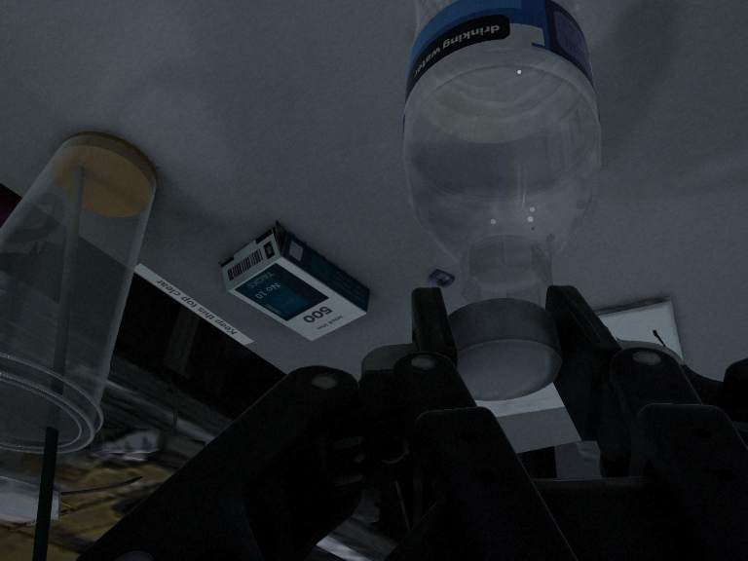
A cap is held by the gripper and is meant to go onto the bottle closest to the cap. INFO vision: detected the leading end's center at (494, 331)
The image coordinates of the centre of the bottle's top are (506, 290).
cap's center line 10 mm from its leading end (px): (499, 366)
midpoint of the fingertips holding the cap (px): (491, 321)
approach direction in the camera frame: [0.08, -0.79, 0.61]
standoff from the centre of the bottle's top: 16 mm
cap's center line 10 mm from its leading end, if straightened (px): (495, 366)
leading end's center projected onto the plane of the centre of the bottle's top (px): (492, 281)
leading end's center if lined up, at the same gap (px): (508, 340)

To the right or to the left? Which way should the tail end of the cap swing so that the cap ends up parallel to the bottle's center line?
left

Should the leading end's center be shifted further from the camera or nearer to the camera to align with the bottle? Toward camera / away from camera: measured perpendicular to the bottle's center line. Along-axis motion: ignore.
further

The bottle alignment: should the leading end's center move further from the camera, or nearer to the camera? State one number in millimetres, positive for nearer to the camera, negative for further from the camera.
-4
